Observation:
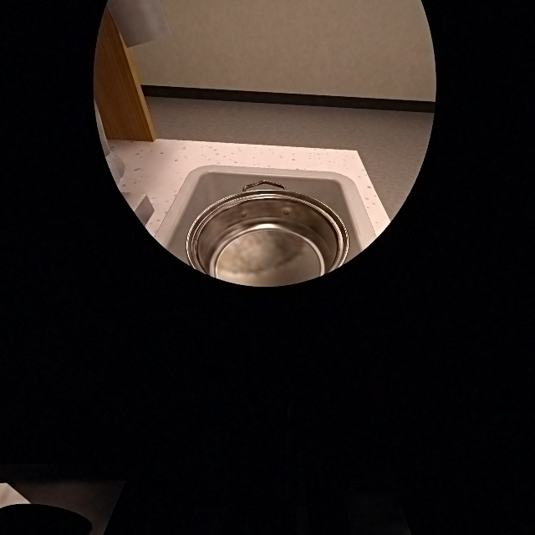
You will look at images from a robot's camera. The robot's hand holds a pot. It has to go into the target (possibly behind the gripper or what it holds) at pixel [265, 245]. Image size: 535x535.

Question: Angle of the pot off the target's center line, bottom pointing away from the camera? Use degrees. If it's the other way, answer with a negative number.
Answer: +0.3
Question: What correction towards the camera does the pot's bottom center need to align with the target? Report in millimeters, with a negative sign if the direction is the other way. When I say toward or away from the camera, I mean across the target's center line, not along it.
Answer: -23.6
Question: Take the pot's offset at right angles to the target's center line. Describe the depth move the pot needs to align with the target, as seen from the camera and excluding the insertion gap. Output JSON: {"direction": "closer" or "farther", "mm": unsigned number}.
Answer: {"direction": "farther", "mm": 23.6}
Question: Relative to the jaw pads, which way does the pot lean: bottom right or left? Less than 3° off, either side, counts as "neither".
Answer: neither
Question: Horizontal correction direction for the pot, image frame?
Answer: left
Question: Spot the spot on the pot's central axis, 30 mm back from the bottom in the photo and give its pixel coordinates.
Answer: (266, 232)
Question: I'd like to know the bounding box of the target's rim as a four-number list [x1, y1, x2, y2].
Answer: [83, 169, 424, 430]
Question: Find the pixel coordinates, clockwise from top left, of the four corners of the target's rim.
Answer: (200, 169), (340, 177), (424, 430), (83, 412)
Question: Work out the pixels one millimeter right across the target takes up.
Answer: 1.2
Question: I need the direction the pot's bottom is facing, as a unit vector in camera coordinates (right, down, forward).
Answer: [0.03, 0.65, 0.76]
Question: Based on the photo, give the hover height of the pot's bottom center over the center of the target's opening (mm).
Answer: 3.7 mm
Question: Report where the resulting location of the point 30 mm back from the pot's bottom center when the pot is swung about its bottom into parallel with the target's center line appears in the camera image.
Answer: (269, 232)
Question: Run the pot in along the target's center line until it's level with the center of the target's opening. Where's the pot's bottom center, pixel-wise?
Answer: (267, 267)
